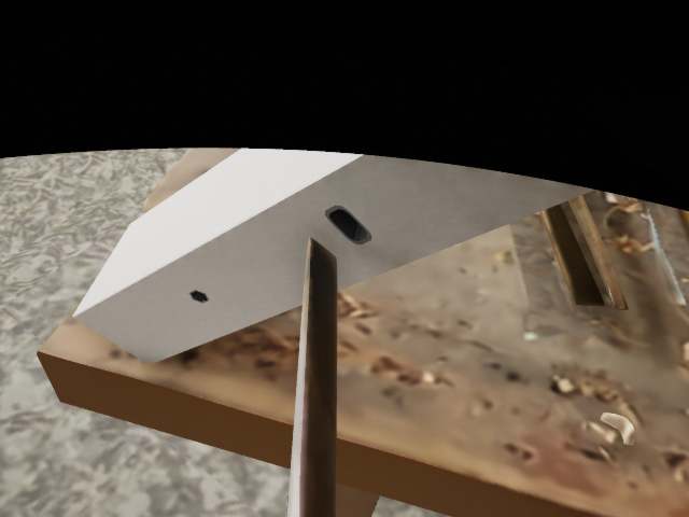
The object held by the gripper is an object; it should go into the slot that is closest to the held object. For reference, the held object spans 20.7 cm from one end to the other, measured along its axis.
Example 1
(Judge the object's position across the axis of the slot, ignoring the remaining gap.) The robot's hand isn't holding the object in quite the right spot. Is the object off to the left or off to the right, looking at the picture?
It's off to the left.
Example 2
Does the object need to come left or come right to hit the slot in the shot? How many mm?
Right, 4 mm
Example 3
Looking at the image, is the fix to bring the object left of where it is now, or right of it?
The fix is to bring it right.
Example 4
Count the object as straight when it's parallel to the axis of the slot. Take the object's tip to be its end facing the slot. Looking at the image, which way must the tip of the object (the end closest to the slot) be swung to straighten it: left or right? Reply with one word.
right
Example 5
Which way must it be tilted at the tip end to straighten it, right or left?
right
